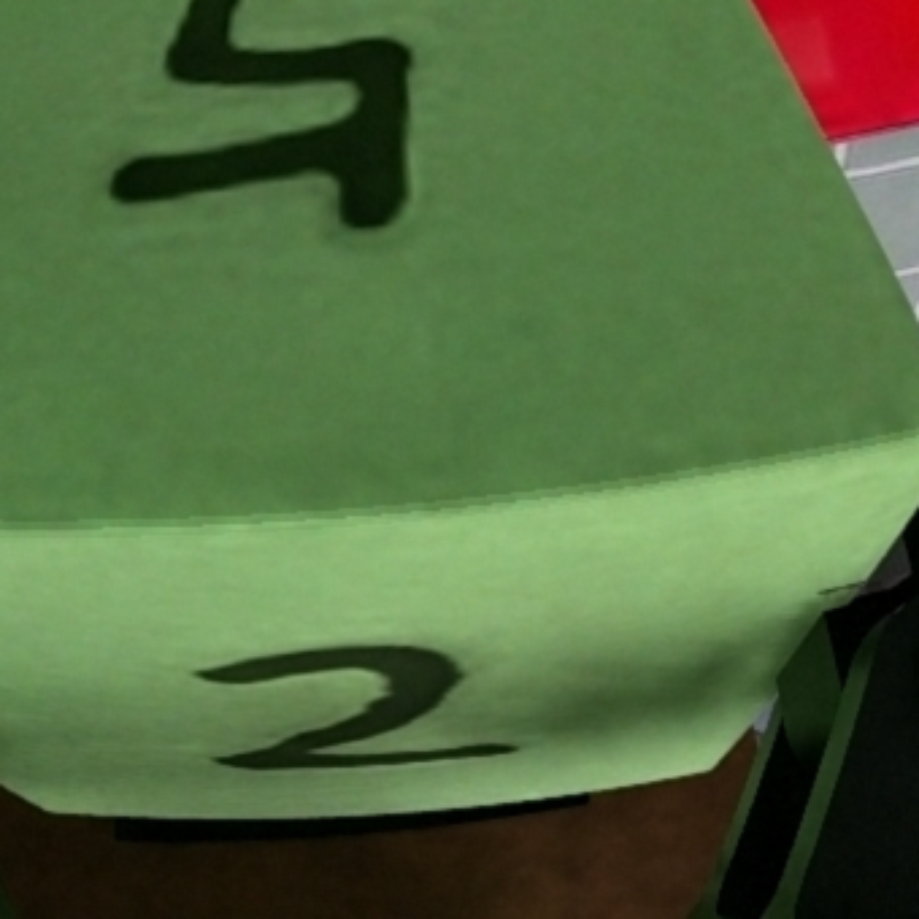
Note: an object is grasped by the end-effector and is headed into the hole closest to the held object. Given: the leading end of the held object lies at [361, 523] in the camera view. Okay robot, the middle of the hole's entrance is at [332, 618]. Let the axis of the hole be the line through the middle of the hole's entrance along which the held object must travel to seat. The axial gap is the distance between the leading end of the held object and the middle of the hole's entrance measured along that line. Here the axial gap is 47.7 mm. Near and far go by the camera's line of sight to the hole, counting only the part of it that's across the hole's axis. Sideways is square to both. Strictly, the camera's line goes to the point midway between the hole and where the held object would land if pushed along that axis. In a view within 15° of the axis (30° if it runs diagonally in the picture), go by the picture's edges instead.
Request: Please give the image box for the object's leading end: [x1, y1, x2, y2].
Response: [46, 270, 713, 813]
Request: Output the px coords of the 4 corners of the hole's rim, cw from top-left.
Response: [134, 450], [525, 400], [590, 807], [114, 841]
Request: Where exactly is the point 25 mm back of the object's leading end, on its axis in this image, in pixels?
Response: [338, 411]
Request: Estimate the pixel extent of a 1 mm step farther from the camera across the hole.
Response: 5.6
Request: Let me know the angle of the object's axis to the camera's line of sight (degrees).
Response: 27
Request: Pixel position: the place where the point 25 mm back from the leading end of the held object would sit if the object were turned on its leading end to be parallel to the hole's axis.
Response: [315, 419]
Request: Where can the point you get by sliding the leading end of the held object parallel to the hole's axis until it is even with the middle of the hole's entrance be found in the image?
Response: [417, 643]
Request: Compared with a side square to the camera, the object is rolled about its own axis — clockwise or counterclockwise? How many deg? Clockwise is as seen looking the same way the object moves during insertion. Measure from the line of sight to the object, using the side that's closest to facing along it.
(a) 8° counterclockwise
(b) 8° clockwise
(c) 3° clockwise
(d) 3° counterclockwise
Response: b
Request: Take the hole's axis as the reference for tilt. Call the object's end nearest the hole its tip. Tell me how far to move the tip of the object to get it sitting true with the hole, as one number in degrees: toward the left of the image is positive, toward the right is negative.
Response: -5°
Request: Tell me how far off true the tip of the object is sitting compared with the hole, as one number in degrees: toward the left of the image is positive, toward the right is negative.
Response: 5°
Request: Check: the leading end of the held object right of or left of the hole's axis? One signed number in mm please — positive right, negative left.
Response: +9.8
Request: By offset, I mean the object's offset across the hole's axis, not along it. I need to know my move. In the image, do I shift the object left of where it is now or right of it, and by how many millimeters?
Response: Left of it, 9.8 mm
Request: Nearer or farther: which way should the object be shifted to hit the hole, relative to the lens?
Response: Farther
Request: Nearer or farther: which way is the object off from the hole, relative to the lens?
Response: Nearer
